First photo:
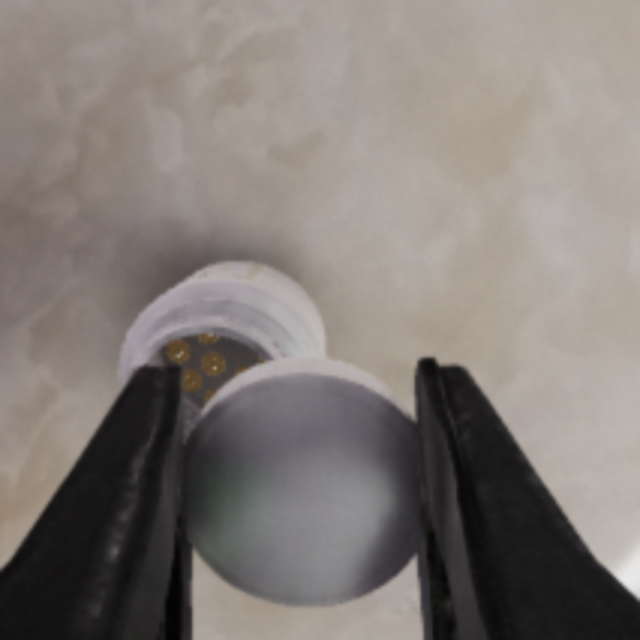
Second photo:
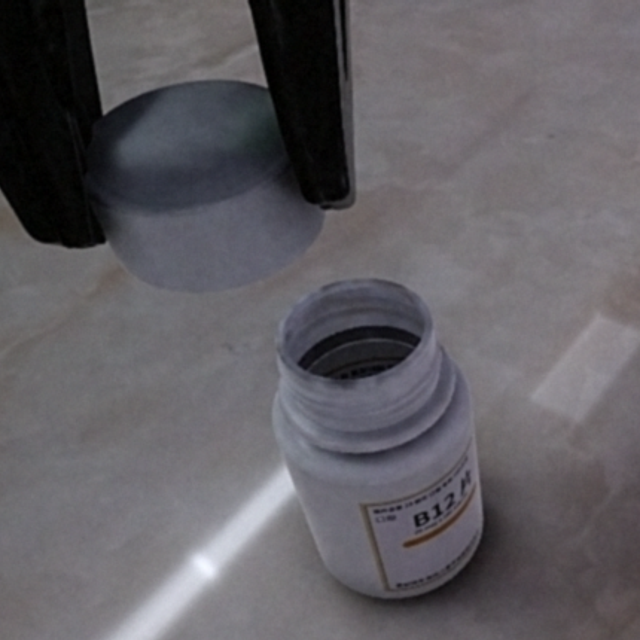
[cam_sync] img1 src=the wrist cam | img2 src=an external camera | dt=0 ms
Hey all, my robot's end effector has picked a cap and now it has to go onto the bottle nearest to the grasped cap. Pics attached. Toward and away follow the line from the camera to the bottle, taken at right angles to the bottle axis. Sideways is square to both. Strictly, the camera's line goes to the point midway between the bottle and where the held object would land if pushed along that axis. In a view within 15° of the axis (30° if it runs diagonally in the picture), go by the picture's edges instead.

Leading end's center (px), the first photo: (306,467)
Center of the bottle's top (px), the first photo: (207,406)
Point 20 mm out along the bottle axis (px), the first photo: (188,443)
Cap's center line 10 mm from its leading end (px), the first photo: (306,489)
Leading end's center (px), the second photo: (221,220)
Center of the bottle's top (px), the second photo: (354,327)
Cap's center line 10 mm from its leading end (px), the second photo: (197,158)
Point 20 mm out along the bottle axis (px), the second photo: (329,221)
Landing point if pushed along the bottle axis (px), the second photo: (261,331)
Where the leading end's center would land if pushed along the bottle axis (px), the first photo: (308,424)
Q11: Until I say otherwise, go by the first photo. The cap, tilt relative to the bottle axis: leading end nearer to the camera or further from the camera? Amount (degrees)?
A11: Further, 3°
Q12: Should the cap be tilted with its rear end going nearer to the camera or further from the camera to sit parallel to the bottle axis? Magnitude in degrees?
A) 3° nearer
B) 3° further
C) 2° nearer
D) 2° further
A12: B
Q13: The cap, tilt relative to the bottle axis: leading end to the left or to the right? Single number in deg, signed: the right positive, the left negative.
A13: 0
